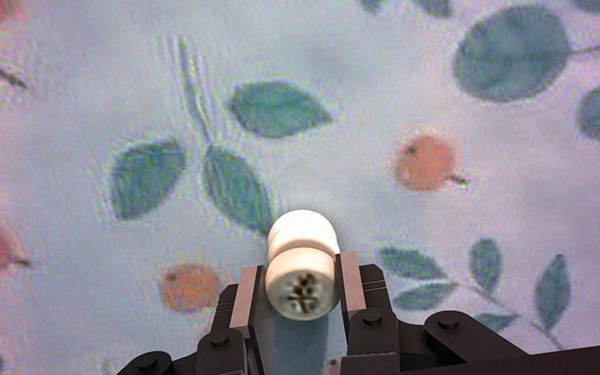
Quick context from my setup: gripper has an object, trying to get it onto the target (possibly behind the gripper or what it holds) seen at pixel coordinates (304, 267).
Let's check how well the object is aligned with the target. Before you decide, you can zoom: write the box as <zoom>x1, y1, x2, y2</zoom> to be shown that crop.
<zoom>210, 190, 360, 340</zoom>
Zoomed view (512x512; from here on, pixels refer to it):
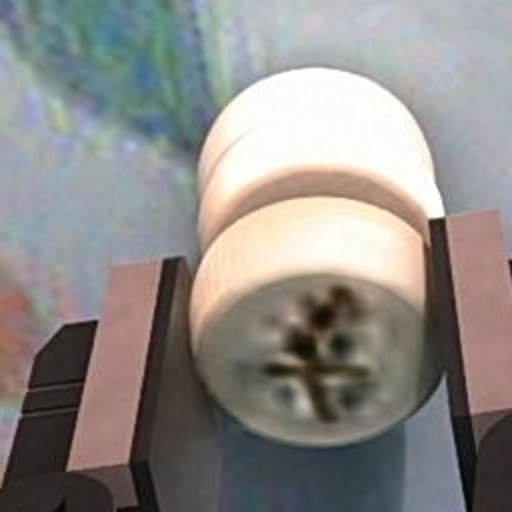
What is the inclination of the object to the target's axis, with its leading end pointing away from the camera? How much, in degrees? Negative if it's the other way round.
-8.0
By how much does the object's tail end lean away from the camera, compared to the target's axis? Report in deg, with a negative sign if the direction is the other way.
8.0
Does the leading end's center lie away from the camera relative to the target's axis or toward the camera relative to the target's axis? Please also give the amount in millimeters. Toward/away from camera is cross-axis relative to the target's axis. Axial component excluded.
away, 0.2 mm
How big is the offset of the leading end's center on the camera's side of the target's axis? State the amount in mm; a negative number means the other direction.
-0.2
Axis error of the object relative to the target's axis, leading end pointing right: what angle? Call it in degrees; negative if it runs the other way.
-0.6
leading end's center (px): (318, 287)
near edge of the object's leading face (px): (317, 190)
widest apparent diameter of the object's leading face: 250 px
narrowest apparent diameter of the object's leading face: 188 px
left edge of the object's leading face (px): (193, 290)
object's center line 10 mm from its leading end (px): (320, 360)
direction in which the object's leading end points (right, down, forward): [-0.02, -0.56, 0.83]
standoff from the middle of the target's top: 3.8 mm
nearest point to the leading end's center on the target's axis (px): (322, 285)
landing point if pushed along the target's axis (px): (318, 265)
